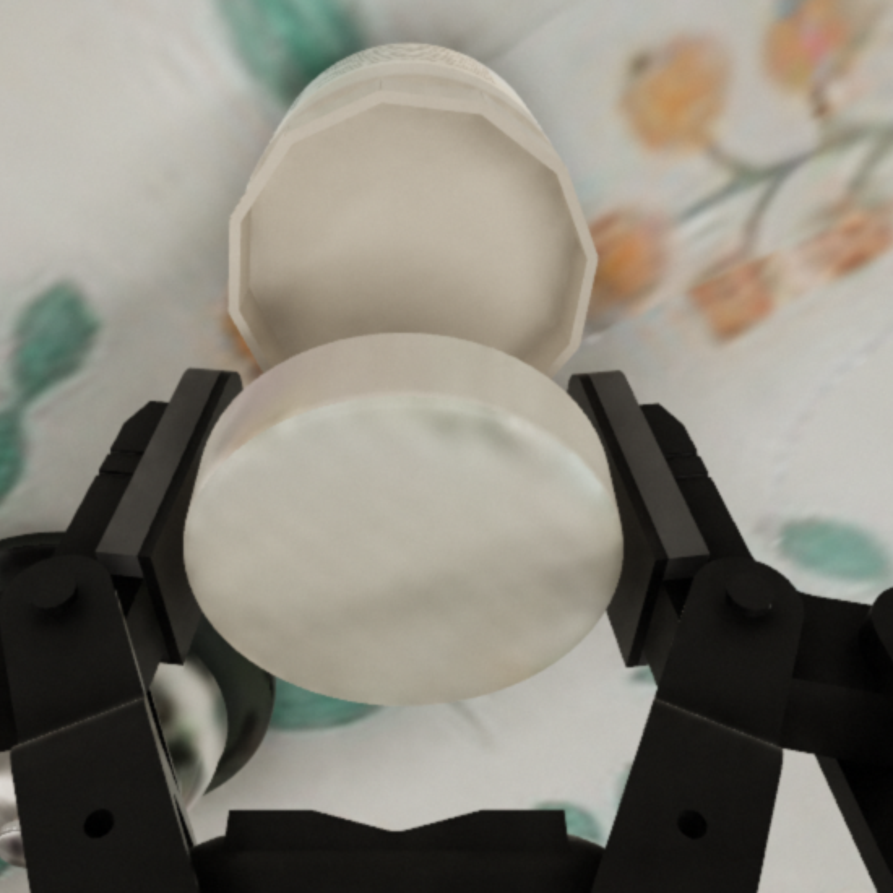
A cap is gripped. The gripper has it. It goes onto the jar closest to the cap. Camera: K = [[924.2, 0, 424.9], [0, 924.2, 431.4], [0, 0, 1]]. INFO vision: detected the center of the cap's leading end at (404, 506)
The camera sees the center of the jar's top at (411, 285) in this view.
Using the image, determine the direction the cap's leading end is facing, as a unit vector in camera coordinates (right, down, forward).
[-0.01, -0.61, 0.79]

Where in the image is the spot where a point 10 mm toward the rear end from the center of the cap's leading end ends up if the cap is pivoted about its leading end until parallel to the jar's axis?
(405, 550)

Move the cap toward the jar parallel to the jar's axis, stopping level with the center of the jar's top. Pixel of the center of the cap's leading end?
(404, 464)

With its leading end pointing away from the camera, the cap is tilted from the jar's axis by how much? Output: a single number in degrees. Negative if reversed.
-8.7

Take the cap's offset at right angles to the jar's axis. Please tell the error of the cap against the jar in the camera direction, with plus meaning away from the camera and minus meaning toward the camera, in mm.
+27.4 mm

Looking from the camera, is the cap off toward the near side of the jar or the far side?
Far side
